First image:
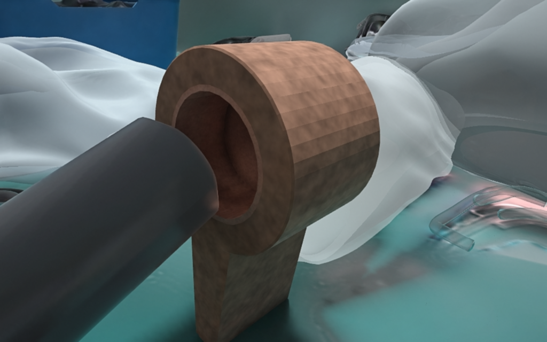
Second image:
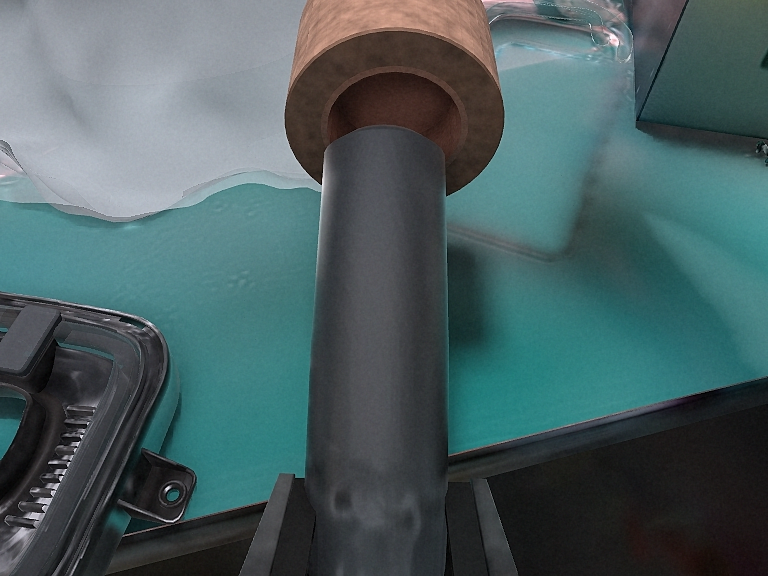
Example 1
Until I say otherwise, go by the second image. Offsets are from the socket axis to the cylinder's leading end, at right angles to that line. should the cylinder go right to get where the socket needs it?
yes

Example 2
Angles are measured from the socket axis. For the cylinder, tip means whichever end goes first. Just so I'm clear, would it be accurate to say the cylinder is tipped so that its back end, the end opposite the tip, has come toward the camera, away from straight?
No

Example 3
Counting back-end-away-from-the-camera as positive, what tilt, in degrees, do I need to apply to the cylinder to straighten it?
-23 degrees
